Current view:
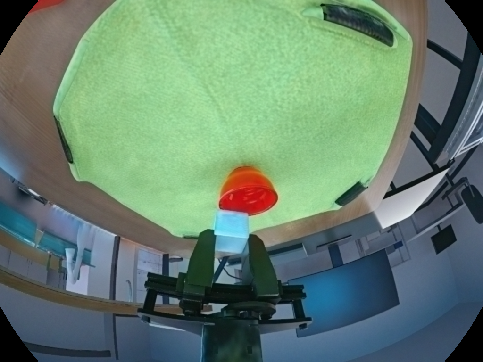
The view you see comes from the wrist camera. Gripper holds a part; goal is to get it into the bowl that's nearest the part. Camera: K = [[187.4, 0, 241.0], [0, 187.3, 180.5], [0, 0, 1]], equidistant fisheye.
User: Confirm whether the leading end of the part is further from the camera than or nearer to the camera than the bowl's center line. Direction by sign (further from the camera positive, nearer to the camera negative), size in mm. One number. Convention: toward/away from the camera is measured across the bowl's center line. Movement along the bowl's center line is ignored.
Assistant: 7.1
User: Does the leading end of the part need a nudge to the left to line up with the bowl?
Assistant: No
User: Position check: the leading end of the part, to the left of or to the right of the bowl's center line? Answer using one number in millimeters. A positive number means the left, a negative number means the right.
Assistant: 16.3
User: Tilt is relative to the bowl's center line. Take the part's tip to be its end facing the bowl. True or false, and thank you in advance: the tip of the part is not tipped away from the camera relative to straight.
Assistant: False
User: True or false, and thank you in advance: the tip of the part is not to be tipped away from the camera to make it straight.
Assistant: True
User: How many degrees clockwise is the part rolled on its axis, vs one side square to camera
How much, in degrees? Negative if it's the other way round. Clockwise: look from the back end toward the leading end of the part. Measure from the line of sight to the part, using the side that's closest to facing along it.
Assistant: 8
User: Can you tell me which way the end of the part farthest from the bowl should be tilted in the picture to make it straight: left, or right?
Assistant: Right
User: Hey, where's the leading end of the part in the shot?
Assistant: (230, 219)
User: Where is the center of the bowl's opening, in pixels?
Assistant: (248, 203)
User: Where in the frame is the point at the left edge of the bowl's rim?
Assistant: (222, 206)
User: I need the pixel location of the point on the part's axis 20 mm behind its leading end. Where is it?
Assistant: (229, 240)
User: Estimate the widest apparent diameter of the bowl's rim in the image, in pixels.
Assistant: 54 px
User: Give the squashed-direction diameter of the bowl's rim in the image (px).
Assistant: 26 px
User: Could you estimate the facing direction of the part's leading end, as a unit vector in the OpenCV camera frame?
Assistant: [-0.01, -0.64, 0.77]
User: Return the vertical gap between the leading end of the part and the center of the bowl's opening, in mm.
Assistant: 8.6 mm
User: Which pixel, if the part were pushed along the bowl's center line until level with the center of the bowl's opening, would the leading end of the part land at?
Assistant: (229, 210)
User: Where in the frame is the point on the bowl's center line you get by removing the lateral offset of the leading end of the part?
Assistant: (250, 213)
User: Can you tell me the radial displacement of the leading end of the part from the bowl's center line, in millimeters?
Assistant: 17.8 mm
